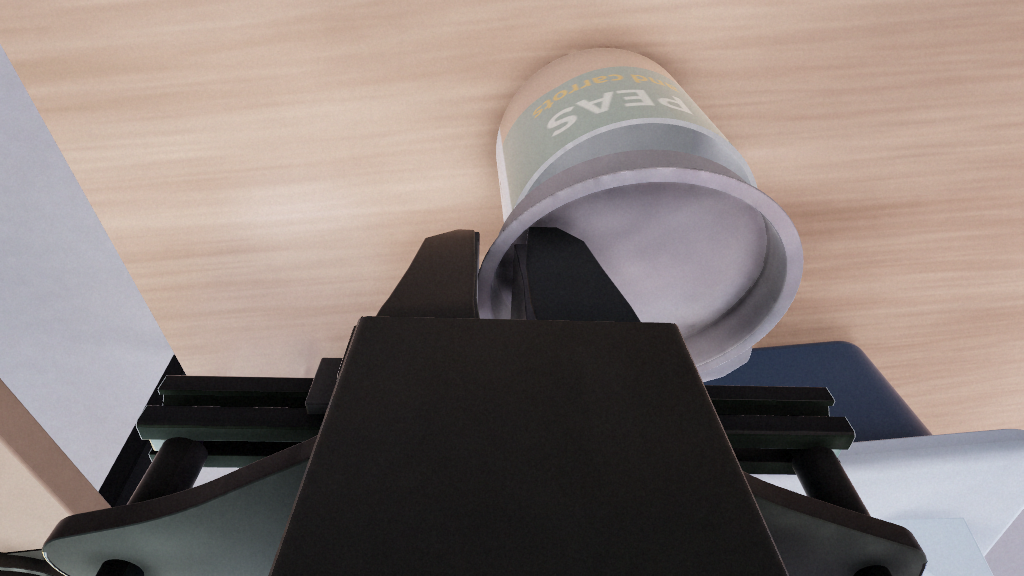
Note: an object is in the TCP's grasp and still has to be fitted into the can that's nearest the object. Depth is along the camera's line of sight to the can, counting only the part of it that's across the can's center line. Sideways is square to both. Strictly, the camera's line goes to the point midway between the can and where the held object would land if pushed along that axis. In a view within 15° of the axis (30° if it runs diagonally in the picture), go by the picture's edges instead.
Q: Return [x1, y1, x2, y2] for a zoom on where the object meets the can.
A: [350, 0, 810, 460]
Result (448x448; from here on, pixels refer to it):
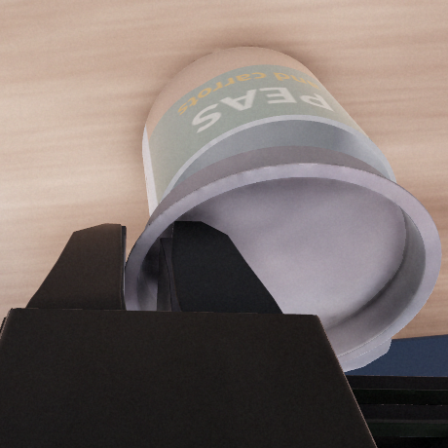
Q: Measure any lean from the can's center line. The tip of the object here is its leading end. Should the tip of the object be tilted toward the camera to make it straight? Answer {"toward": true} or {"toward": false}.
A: {"toward": false}
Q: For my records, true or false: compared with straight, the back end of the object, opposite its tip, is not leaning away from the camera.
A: False
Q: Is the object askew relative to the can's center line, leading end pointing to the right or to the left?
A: right
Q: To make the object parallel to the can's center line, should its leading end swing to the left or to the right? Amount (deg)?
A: 7° left
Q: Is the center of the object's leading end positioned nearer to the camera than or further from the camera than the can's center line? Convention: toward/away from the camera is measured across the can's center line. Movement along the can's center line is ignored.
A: nearer
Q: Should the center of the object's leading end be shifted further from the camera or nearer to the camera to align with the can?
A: further
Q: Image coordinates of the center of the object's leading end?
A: (270, 257)
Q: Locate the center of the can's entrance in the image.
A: (275, 233)
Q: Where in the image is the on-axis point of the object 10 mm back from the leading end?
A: (277, 290)
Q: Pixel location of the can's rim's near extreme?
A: (234, 132)
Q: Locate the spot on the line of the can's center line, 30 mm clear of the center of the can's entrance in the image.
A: (307, 308)
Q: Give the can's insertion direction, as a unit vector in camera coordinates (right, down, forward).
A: [-0.07, -0.60, 0.80]
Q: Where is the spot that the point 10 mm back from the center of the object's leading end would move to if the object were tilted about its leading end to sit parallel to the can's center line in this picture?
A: (281, 284)
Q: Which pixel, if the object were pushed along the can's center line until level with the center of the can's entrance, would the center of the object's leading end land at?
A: (254, 217)
